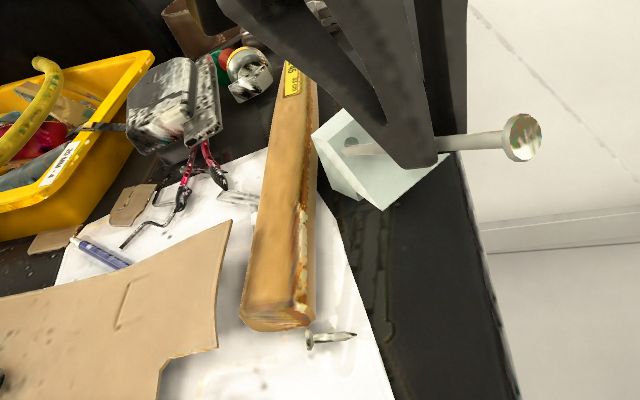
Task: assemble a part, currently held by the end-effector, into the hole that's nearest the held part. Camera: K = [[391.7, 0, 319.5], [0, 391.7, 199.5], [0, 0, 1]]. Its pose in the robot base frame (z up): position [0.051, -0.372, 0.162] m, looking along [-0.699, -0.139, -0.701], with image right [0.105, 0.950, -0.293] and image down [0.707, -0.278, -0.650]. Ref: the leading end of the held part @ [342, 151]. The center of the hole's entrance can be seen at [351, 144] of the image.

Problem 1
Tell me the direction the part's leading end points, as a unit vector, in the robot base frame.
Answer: [-0.75, -0.46, -0.48]
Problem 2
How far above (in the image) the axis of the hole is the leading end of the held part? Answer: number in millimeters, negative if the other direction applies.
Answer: -2.7
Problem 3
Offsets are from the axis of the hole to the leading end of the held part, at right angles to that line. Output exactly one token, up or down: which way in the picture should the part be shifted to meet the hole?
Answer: up
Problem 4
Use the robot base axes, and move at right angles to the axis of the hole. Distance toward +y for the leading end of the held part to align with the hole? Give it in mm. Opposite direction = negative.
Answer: 4.5
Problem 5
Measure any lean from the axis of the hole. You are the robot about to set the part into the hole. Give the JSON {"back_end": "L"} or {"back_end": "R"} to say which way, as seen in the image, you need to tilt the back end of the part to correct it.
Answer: {"back_end": "L"}
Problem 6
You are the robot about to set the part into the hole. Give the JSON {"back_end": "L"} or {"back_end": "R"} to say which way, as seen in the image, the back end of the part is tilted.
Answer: {"back_end": "R"}
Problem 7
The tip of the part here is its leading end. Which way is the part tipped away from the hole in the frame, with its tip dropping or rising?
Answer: dropping
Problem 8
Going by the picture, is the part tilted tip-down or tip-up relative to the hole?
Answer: tip-down
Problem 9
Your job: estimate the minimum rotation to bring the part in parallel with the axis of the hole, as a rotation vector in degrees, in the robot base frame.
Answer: [7, 2, -12]
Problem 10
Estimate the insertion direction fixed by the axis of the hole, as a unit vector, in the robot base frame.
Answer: [-0.84, -0.23, -0.49]
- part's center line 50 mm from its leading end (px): [415, 145]
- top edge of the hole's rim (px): [351, 136]
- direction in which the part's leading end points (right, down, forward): [-0.37, -0.08, 0.92]
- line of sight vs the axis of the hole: 15 degrees
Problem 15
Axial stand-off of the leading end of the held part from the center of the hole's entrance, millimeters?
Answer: Unclear when looking along the axis: probably 0 to 3 mm. A side view would help.
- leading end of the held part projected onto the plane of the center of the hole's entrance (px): [341, 150]
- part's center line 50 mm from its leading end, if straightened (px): [380, 166]
